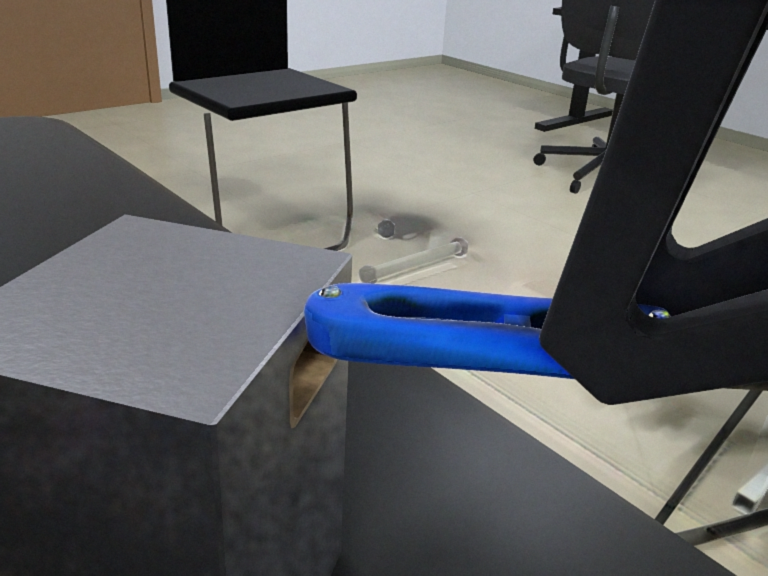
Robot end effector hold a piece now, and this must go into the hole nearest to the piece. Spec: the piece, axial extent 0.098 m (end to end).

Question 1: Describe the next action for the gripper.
Swing the piece's tail end 7° down in the image and 3° away from the camera, pivoting on its leading end. Shift the piece 8 mm down in the image and 13 mm away from the camera. Then guide it straight in.
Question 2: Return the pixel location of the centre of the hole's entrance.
[316, 358]
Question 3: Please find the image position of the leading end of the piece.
[308, 314]
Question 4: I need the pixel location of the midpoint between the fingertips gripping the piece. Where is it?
[592, 336]
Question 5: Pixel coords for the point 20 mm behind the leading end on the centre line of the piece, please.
[415, 322]
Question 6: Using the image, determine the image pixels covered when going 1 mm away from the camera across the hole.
1.5
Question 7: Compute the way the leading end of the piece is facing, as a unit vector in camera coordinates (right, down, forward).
[-0.96, -0.06, 0.27]
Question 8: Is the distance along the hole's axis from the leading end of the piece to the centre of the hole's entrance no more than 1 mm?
yes
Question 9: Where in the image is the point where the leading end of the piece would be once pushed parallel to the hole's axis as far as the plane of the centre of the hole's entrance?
[304, 313]
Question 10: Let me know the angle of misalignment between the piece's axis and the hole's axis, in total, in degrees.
7°
